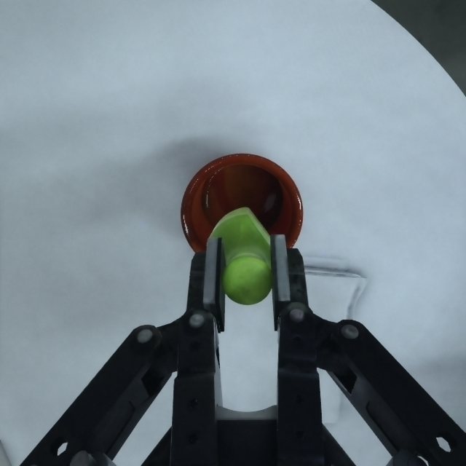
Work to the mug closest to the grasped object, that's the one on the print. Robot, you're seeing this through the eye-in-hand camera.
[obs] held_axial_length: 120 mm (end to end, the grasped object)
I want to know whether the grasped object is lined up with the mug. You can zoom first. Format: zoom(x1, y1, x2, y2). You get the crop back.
zoom(130, 100, 370, 340)
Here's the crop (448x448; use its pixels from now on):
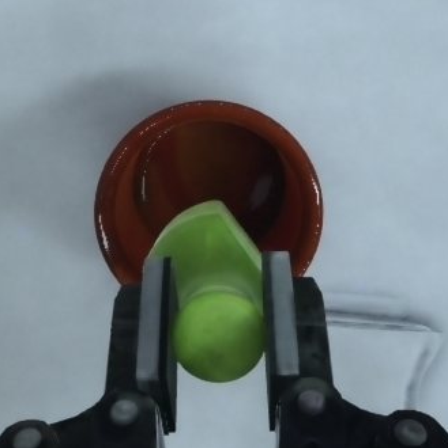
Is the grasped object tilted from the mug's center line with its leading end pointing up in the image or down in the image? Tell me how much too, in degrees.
4° down
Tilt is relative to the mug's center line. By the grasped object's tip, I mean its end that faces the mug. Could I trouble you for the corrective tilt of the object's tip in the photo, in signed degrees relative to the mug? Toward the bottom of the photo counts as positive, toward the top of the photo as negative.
-4°
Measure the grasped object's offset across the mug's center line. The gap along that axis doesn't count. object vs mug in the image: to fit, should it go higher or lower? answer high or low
high
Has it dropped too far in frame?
Yes
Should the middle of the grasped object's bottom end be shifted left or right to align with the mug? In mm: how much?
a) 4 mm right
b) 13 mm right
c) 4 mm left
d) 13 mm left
c
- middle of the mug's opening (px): (207,218)
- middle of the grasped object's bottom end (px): (217,242)
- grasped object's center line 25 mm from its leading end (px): (217,254)
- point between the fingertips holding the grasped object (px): (215,283)
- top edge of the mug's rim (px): (208,111)
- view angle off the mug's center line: 12°
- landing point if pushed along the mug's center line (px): (217,238)
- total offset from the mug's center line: 9 mm
